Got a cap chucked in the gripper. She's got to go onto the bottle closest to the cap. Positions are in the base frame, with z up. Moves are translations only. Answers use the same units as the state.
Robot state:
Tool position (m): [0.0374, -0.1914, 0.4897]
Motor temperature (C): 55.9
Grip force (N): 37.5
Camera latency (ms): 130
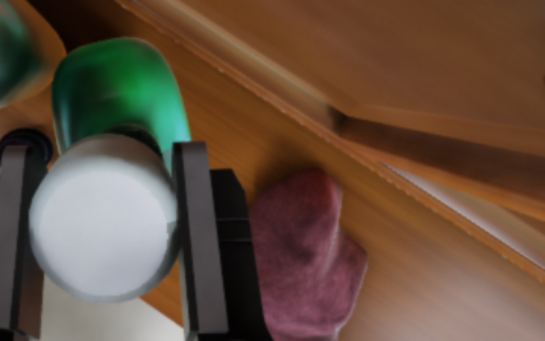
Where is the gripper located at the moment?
[0.0374, -0.1914, 0.4897]
